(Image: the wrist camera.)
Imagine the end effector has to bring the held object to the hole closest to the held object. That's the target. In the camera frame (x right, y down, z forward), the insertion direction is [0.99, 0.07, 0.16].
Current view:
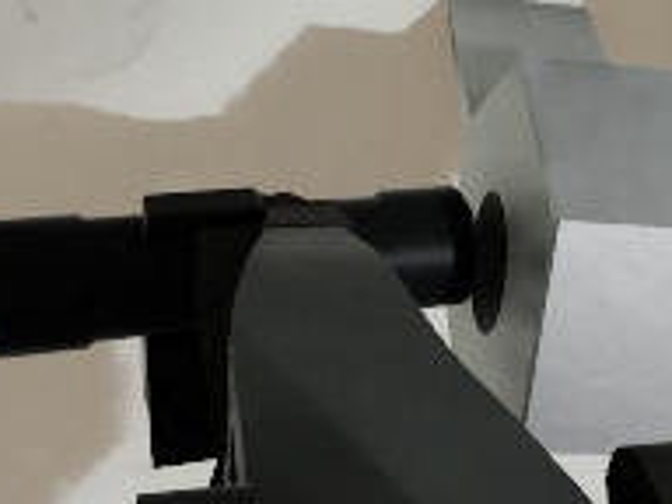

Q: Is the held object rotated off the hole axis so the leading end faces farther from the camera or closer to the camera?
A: Farther
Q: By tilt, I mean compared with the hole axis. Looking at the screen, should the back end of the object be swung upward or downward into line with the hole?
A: upward
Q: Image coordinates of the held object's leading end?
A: (459, 243)
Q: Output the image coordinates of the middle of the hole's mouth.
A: (487, 262)
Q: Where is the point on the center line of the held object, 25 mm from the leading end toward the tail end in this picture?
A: (289, 260)
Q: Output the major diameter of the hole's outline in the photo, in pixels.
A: 145
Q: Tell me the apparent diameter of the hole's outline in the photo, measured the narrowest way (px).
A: 37
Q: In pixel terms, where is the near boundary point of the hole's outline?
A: (506, 264)
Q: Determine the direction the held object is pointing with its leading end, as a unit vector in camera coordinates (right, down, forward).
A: [0.95, -0.08, 0.30]
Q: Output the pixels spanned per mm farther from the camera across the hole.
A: 1.7
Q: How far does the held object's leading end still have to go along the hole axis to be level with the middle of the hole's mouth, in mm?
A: 4 mm
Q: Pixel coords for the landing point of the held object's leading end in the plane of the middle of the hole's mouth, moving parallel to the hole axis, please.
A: (489, 245)
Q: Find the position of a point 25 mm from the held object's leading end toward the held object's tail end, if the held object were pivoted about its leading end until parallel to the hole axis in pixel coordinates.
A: (286, 233)
